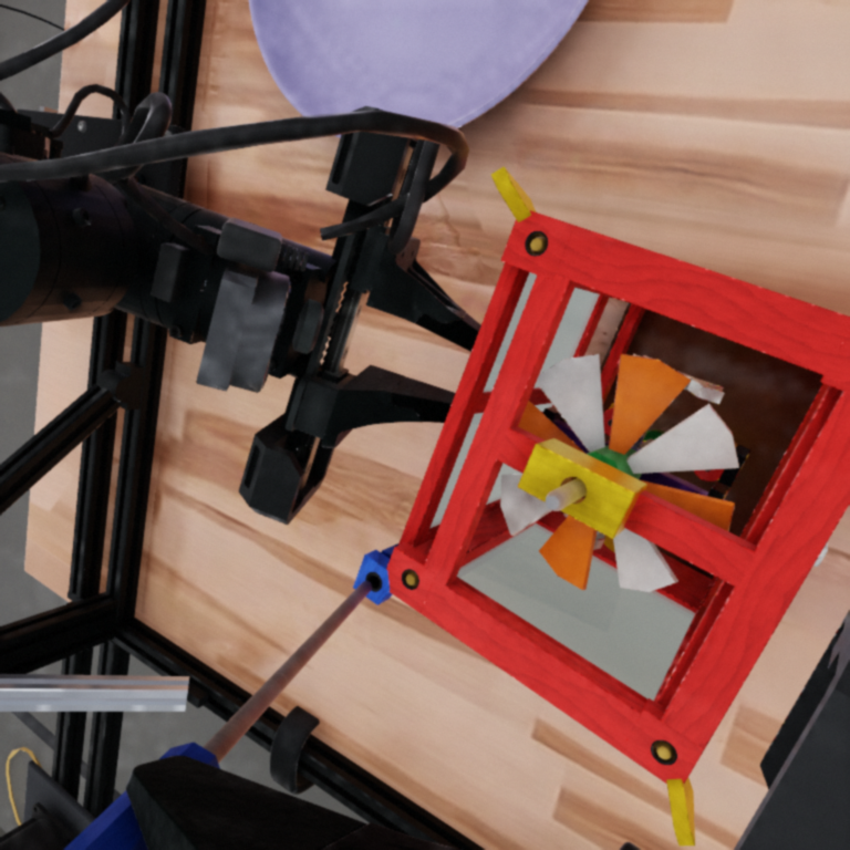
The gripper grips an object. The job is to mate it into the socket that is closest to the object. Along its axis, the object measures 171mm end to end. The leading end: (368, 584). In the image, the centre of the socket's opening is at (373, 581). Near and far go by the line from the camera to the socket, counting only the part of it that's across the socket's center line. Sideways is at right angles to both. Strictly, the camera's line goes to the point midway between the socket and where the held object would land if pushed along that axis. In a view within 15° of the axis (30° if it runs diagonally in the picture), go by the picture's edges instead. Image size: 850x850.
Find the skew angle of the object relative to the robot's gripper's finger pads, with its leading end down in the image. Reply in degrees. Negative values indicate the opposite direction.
0

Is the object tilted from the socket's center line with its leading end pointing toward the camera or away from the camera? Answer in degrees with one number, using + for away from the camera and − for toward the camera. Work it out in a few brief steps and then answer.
If it were straight, the object would be seen about 40° from end-on
It's seen about 21° from end-on
Its rear end leans 40 - 21 = 19° toward the camera, so its leading end points away from the camera
Answer: 19
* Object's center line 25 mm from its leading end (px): (350, 603)
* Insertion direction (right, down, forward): [0.51, -0.09, 0.86]
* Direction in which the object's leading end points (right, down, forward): [0.17, -0.03, 0.99]
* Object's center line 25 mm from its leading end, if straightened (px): (327, 605)
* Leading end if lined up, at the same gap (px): (368, 584)
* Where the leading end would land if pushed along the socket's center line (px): (374, 581)
